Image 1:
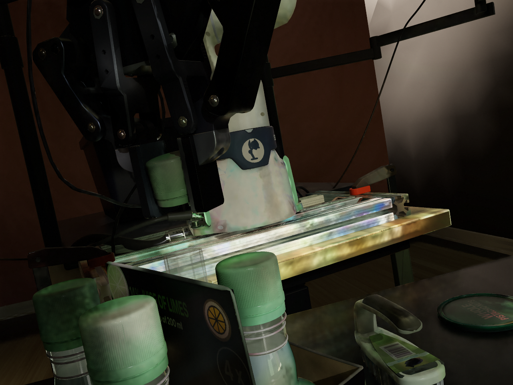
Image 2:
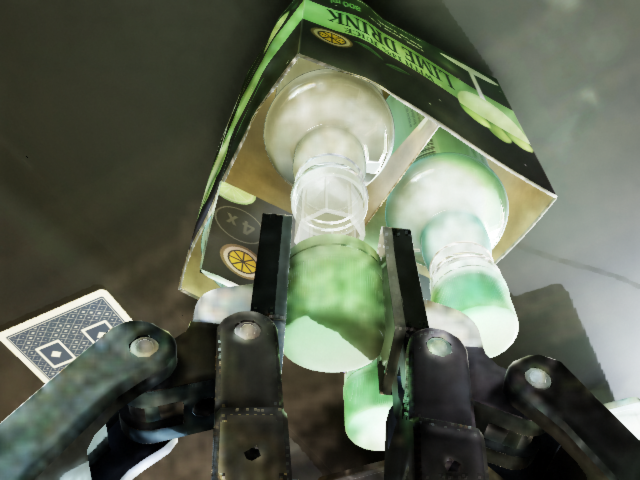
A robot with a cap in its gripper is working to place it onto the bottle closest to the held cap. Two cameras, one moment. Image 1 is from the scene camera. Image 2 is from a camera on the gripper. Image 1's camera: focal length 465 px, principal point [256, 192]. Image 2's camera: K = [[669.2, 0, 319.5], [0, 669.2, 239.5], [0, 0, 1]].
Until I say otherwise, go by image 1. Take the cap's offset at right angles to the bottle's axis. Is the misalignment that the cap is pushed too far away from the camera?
Yes

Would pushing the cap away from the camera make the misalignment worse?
Yes

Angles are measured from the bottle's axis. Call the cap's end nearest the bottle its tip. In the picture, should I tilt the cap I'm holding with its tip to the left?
Yes

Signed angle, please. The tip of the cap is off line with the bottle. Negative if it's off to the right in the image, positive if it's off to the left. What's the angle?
-6°

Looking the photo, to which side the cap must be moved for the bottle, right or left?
Left

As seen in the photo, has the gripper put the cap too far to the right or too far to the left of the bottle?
It has put it too far to the right.

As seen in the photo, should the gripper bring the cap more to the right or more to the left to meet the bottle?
It should bring it more to the left.

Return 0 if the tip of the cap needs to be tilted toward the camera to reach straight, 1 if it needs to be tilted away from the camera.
0

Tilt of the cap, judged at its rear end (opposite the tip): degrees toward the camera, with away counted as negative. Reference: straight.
9°
